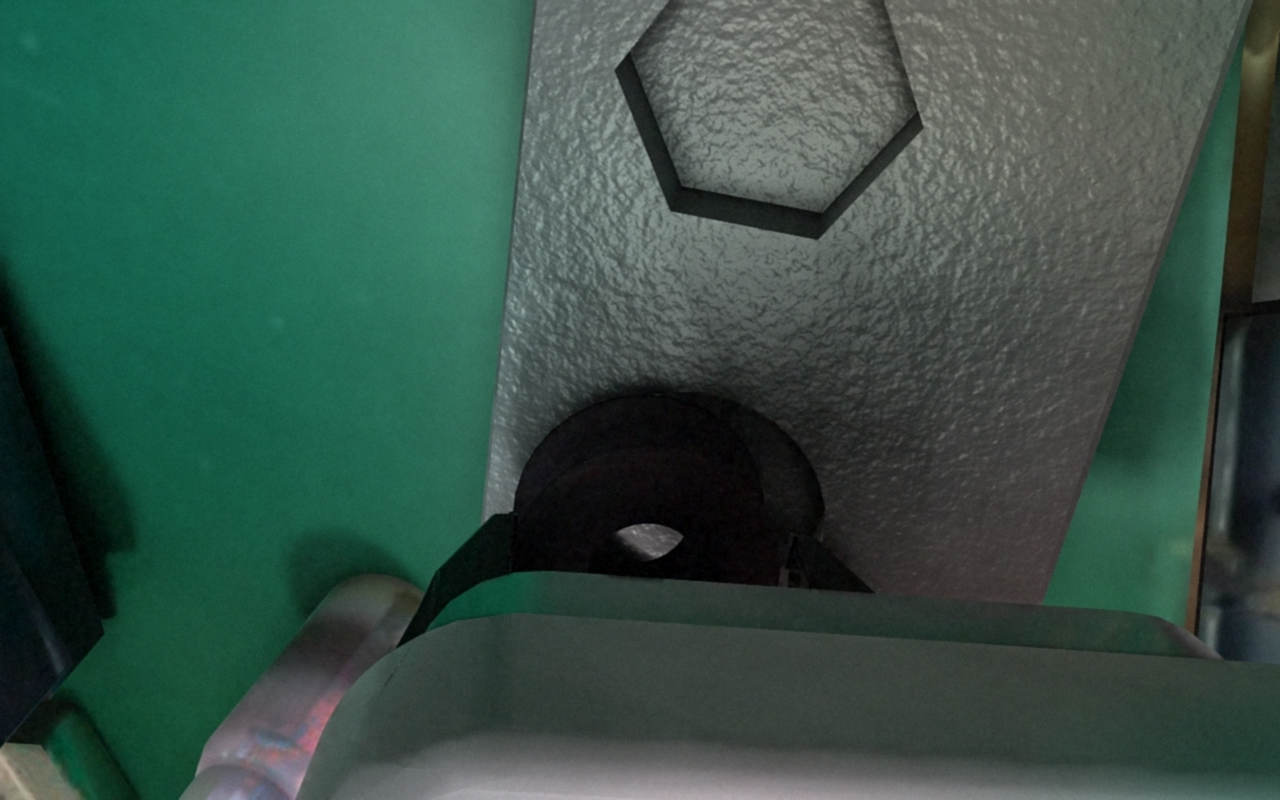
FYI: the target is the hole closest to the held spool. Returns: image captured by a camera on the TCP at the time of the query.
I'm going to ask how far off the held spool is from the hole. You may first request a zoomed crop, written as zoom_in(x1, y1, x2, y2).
zoom_in(320, 180, 940, 800)
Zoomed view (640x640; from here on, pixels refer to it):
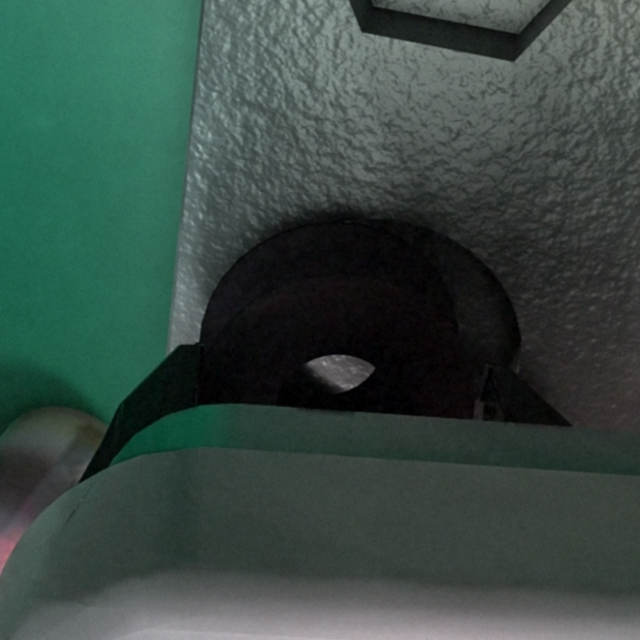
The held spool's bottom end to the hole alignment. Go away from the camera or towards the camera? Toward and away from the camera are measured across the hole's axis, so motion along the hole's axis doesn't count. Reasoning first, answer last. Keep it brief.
Leading end at [328, 344], hole at [381, 345]
Gap along the axis ≈ 5.2 mm
Pushed straight in, it lands at [335, 323]
Its miss has a component of 8.0 px towards the camera
Scale that way ≈ 6.49 px/mm
Offset = 8.0 / 6.49 = 1.2 mm
Final answer: away
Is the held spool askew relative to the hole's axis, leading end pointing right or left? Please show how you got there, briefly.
Leading end at [328, 344]
10 mm back along its center line: [335, 383]
If it were straight, that would be at [314, 388]
The difference has a component of 18.5 px right
At about 8.32 px/mm, that's 18.5 / 8.32 = 2.2 mm
Its tail end leans asin(2.2 / 10) = 13° that way, so its leading end points left
Final answer: left
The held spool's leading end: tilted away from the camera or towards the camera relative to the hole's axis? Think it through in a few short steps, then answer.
Leading end at [328, 344]
10 mm back along its center line: [335, 383]
If it were straight, that would be at [314, 388]
The difference has a component of 9.0 px towards the camera
At about 6.85 px/mm, that's 9.0 / 6.85 = 1.3 mm
Its tail end leans asin(1.3 / 10) = 7° that way, so its leading end points away from the camera
Final answer: away
